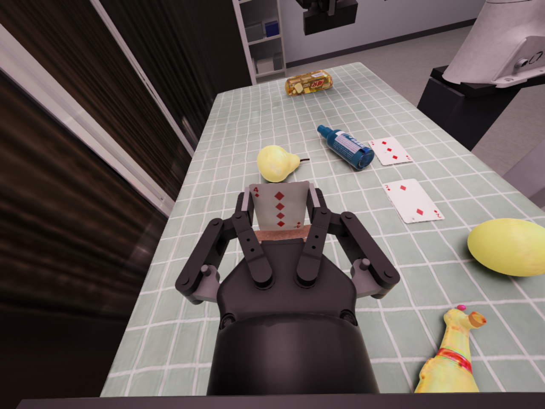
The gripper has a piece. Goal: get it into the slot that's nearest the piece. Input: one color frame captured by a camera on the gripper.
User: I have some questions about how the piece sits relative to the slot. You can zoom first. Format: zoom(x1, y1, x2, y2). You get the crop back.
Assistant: zoom(230, 170, 330, 270)
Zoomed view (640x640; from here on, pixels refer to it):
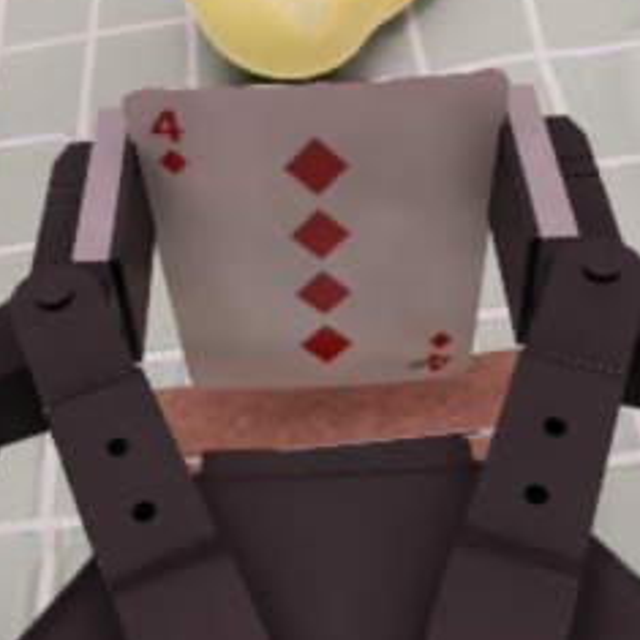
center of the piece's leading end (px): (330, 383)
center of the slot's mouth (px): (341, 451)
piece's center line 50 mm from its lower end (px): (321, 234)
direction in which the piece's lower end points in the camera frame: [0.07, 0.61, 0.79]
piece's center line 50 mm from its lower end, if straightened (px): (287, 234)
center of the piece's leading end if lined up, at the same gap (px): (330, 415)
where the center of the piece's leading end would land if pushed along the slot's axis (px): (340, 420)
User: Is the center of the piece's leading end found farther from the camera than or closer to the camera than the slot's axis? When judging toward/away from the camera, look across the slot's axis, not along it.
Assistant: farther
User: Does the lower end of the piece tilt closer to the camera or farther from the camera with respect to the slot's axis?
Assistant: farther
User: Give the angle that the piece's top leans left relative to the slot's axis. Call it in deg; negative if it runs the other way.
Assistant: -6.4
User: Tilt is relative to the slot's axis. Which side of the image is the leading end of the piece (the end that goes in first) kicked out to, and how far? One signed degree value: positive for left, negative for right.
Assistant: 6.4°
